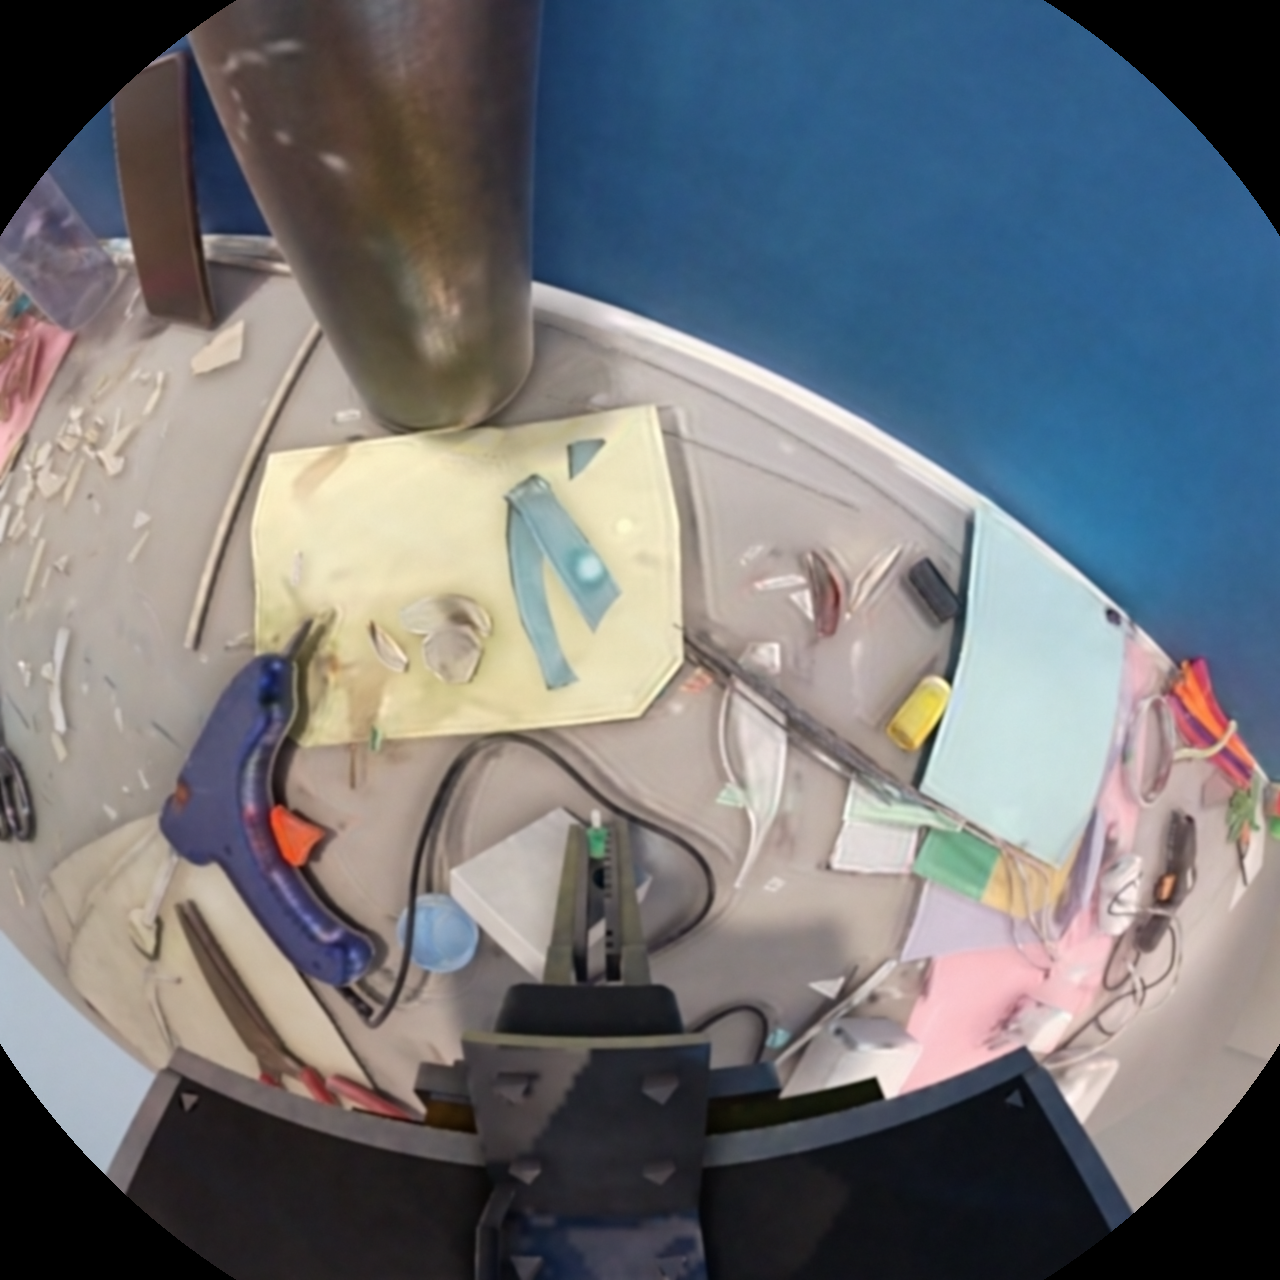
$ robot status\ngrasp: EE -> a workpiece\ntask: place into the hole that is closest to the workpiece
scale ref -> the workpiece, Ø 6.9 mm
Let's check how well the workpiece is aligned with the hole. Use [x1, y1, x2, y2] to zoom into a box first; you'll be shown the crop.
[520, 800, 650, 930]
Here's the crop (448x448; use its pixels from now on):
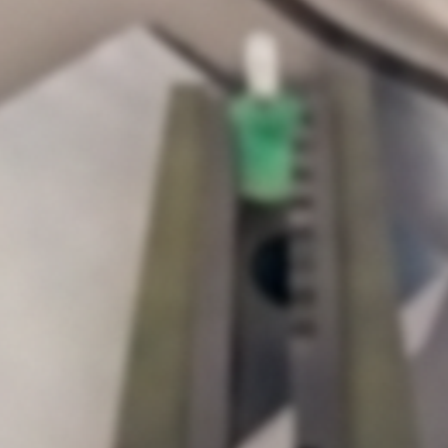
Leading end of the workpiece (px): (271, 180)
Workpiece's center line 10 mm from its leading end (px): (265, 97)
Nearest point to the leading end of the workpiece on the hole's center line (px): (323, 204)
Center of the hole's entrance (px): (301, 272)
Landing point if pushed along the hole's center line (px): (251, 249)

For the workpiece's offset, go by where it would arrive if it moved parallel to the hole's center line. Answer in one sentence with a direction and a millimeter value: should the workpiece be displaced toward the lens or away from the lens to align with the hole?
It should be displaced 1.0 mm toward the lens.

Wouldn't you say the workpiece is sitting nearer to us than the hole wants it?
No
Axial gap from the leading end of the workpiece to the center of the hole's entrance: 10.9 mm
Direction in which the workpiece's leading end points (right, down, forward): [0.02, 0.96, 0.27]
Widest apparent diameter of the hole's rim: 85 px
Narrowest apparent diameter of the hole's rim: 63 px

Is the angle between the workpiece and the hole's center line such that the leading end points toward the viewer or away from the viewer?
Toward

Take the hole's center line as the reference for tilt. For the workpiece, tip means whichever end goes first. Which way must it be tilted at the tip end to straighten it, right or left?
left

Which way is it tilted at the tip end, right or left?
right
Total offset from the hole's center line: 5.4 mm
